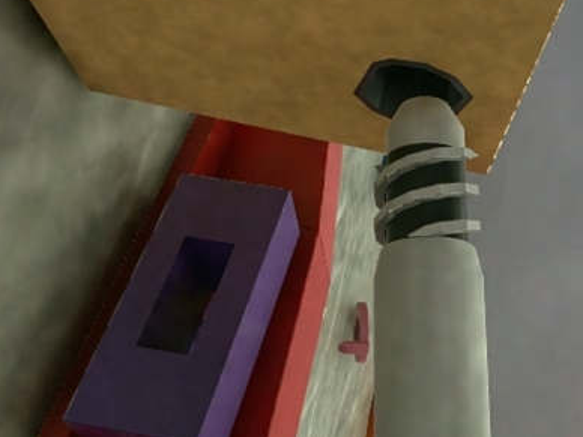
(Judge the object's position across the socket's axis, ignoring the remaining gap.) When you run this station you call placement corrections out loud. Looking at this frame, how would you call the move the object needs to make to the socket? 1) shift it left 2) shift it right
1
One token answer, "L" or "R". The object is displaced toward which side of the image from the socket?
R
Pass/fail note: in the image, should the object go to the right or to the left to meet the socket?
To the left
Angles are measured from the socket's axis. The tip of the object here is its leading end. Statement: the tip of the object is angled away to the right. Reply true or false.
false
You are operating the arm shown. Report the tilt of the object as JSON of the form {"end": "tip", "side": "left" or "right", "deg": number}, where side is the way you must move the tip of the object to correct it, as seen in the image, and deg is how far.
{"end": "tip", "side": "right", "deg": 12}
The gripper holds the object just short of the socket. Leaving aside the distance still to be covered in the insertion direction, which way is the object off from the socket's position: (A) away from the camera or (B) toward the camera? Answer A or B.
B
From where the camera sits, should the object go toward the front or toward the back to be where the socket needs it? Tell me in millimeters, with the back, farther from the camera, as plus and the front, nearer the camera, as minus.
+5.2 mm
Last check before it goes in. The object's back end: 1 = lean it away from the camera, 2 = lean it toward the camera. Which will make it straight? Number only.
2
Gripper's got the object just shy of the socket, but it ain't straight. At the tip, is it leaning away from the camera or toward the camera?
Toward
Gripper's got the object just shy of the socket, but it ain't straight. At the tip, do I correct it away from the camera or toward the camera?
Away
